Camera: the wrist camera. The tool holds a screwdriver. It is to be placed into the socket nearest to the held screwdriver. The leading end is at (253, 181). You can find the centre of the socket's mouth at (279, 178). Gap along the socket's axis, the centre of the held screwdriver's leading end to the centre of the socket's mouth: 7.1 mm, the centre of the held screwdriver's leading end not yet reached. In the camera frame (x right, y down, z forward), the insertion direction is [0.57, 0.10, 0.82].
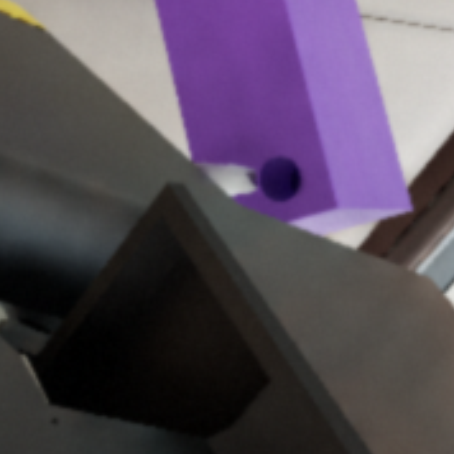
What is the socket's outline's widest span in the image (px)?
46 px

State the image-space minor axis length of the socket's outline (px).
41 px

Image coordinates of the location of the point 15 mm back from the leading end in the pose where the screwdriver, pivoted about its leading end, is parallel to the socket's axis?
(212, 178)

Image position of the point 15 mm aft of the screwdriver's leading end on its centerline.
(213, 178)

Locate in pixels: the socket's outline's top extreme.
(281, 155)

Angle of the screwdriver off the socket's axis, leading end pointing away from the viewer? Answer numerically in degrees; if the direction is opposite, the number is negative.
+1.1

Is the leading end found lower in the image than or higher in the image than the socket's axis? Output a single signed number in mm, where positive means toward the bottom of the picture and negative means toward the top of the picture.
+0.7

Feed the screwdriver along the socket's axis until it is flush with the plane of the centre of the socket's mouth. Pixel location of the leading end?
(272, 182)

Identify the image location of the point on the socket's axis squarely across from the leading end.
(261, 177)

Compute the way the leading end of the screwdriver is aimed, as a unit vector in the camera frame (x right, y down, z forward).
[0.55, 0.10, 0.83]
